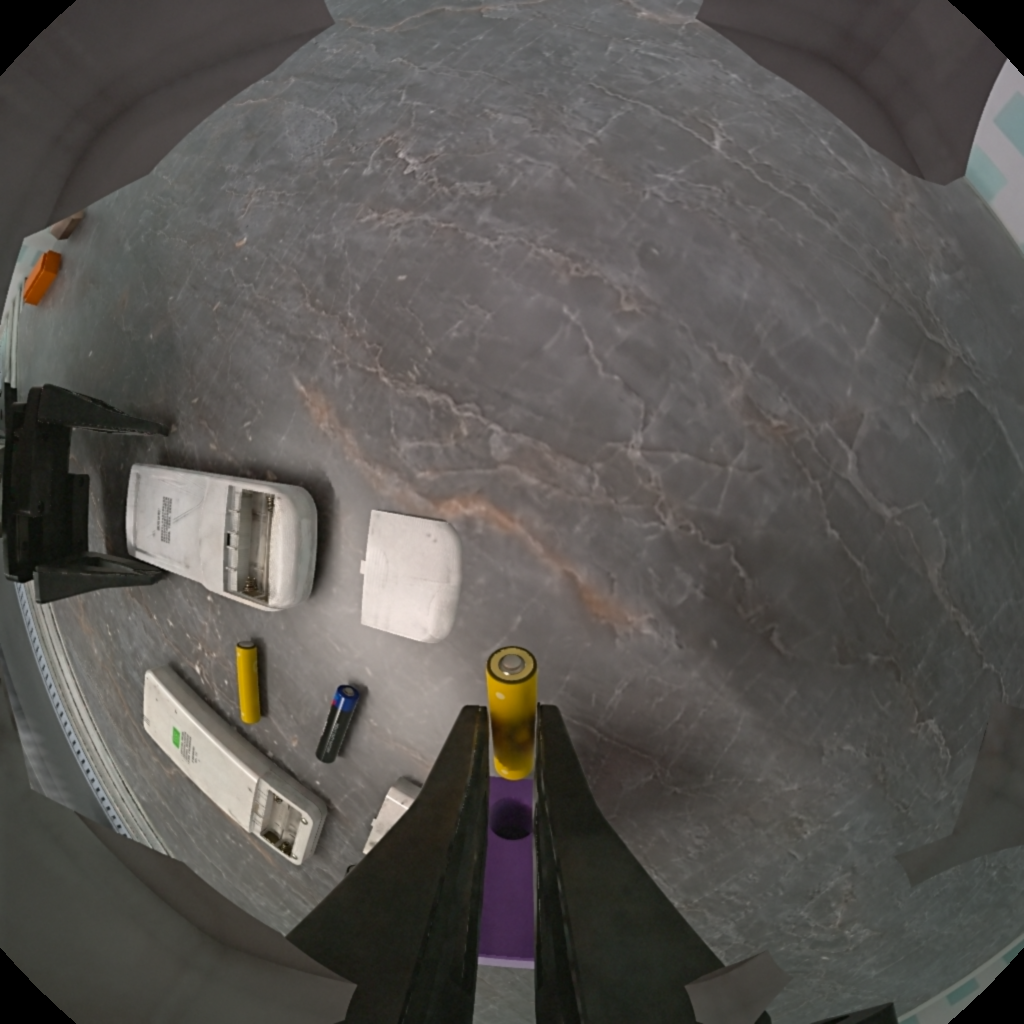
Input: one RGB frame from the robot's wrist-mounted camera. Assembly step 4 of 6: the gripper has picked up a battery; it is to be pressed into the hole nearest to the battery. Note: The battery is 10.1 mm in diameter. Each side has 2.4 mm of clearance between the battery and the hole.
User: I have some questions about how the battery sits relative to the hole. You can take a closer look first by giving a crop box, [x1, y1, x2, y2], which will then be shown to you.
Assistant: [350, 680, 590, 920]
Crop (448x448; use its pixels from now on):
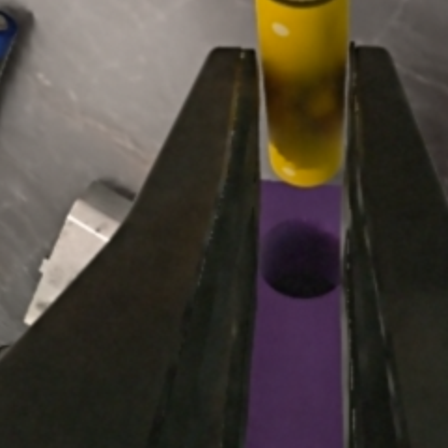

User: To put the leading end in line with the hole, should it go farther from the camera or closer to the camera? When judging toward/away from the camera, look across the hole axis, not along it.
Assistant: closer

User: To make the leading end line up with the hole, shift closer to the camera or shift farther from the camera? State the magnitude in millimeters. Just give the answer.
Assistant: closer, 5 mm

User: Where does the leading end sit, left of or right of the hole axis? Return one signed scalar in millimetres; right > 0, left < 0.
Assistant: 0

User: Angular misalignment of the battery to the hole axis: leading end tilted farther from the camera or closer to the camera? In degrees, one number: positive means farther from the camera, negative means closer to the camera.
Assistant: +1

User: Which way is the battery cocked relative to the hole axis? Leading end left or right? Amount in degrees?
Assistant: right, 1°

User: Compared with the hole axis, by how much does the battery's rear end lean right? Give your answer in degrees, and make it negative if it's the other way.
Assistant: -1

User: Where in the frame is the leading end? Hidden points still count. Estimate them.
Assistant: x=306, y=159

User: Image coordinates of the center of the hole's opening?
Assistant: x=303, y=257

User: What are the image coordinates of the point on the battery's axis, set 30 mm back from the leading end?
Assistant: x=303, y=39

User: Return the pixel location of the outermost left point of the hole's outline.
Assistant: x=256, y=255

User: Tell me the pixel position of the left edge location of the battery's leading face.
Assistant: x=270, y=158

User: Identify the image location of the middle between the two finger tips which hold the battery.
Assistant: x=305, y=91

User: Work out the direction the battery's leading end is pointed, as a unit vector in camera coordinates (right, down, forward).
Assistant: [0.01, 0.86, 0.51]

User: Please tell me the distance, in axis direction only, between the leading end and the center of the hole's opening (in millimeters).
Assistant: 25 mm

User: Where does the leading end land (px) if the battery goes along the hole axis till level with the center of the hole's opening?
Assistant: x=304, y=229

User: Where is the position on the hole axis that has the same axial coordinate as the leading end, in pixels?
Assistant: x=305, y=191
